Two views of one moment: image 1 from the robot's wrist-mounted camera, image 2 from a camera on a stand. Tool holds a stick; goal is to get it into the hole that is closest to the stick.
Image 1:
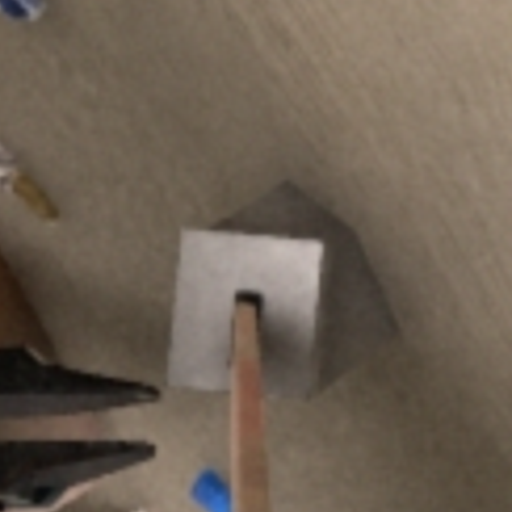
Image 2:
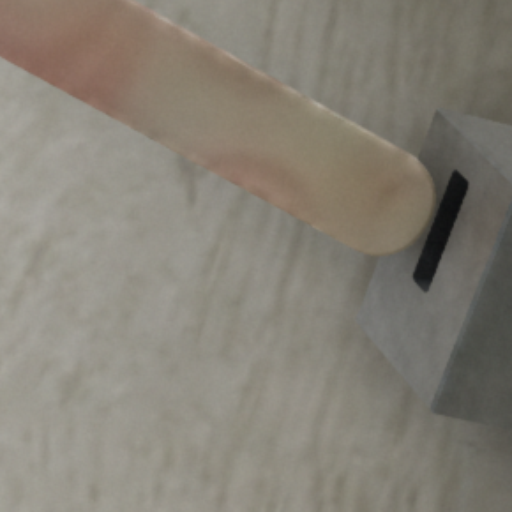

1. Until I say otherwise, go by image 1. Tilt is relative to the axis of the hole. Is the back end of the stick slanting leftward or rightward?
It slants rightward.
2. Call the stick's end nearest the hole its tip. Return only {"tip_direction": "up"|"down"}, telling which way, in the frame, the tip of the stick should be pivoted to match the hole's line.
{"tip_direction": "down"}
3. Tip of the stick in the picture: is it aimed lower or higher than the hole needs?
higher
